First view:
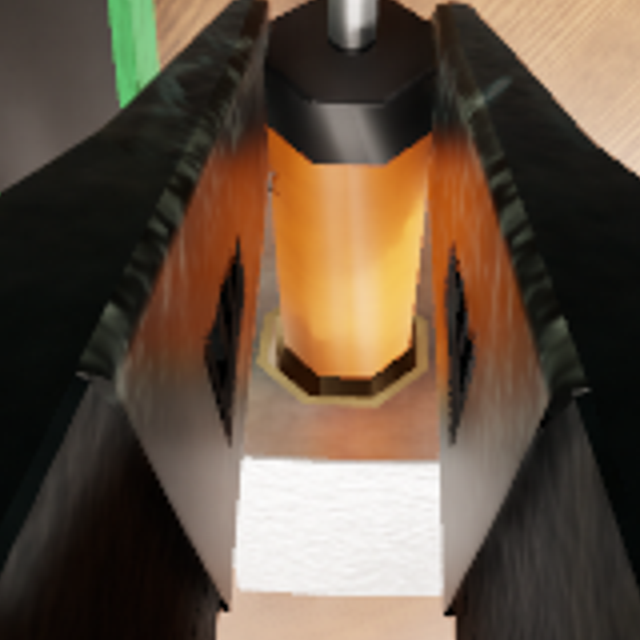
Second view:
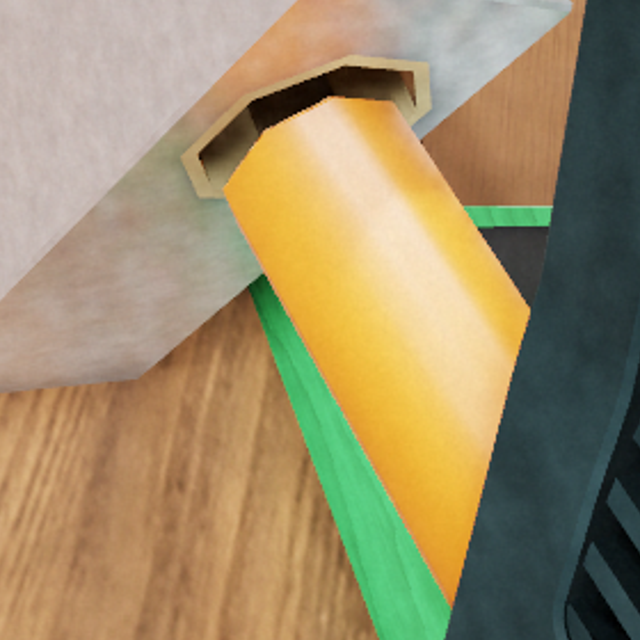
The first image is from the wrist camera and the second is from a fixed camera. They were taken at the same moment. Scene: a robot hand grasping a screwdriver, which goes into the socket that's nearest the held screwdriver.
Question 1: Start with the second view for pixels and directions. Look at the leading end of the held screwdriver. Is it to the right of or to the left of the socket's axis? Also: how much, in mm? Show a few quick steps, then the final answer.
Leading end at (310, 157), socket at (310, 131)
Gap along the axis ≈ 2.4 mm
Pushed straight in, it lands at (301, 136)
Its miss has a component of 10.1 px to the left
Scale that way ≈ 10.38 px/mm
Offset = 10.1 / 10.38 = 1.0 mm
Answer: 1.0 mm left
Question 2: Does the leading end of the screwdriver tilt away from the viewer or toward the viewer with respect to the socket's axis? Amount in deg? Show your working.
If it were straight, the screwdriver would be seen about 66° from end-on
It's seen about 59° from end-on
Its rear end leans 66 - 59 = 7° toward the viewer, so its leading end points away from the viewer
Answer: 7° away
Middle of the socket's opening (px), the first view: (343, 342)
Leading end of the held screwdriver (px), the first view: (347, 329)
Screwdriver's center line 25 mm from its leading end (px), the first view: (348, 235)
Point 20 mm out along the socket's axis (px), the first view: (344, 253)
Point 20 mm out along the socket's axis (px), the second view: (387, 316)
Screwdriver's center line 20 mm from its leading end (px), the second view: (410, 322)
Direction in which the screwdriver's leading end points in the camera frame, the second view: [-0.47, -0.73, 0.49]
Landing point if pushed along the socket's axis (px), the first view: (346, 338)
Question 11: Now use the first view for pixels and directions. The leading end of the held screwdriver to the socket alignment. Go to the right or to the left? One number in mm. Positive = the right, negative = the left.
-0.5
